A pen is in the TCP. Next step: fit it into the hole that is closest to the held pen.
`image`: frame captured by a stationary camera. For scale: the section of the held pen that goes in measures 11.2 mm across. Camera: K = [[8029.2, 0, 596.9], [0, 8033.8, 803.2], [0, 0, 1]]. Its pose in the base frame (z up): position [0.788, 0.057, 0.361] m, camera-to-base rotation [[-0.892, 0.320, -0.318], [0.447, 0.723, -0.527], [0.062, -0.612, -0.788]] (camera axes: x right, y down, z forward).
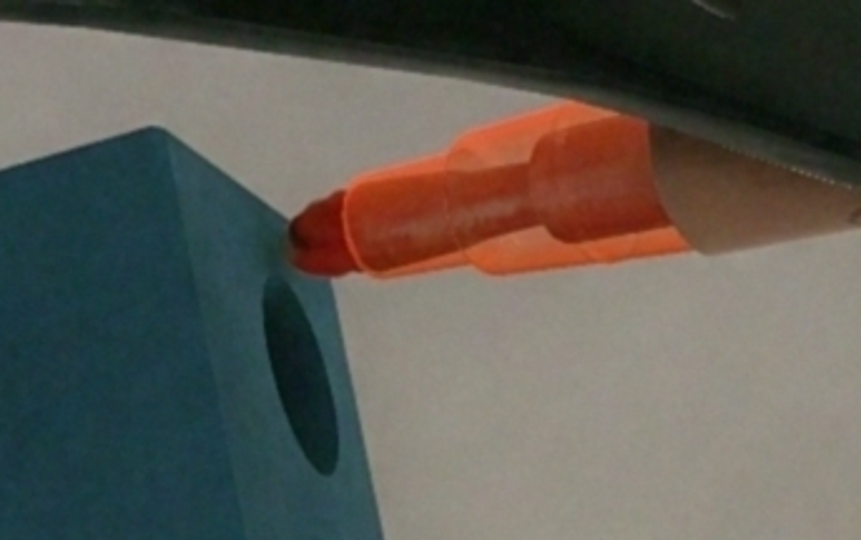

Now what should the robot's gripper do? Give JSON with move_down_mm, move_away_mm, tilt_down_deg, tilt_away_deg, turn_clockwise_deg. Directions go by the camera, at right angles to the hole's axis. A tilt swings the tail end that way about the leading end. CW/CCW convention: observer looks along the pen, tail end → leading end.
{"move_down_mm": 7.2, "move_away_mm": -1.5, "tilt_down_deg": -4, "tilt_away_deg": 15, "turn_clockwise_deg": 0}

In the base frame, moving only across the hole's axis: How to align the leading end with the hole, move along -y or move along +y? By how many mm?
6 mm +y

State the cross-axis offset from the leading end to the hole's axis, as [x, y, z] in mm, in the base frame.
[1.1, 6.3, -3.5]

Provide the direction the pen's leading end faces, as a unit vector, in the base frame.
[0.67, -0.53, -0.51]

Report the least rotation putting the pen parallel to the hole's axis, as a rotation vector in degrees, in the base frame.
[1, -10, 12]

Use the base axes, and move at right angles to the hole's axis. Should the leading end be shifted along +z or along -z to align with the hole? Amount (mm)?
3 mm -z
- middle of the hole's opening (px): [300, 375]
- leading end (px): [283, 249]
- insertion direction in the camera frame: [-0.94, 0.25, 0.23]
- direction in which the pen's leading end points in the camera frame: [-0.87, 0.15, 0.47]
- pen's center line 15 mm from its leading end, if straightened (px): [531, 178]
